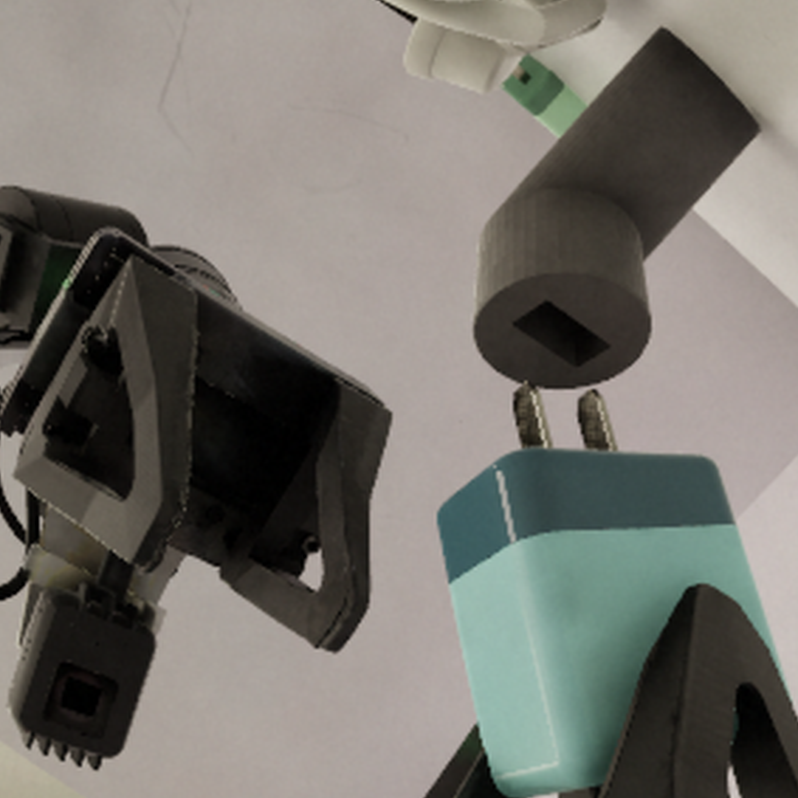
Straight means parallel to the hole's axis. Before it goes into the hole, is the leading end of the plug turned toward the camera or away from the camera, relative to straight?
toward
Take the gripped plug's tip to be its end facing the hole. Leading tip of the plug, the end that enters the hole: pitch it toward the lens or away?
Away
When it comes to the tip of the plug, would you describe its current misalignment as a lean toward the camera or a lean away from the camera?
Toward
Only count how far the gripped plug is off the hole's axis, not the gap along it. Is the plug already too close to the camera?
No
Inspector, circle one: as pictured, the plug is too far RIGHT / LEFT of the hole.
Left
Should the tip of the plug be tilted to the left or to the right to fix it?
The tip should be tilted to the right.
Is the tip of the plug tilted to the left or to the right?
The tip is tilted to the left.
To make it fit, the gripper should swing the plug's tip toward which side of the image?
Right
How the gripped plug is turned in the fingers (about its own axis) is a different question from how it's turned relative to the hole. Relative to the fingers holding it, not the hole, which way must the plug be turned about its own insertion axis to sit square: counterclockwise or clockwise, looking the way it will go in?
Clockwise
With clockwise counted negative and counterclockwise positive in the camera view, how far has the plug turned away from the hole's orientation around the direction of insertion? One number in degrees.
+14°
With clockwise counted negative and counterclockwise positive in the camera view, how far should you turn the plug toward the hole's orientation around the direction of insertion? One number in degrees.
-14°
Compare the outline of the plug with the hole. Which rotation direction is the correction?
Clockwise
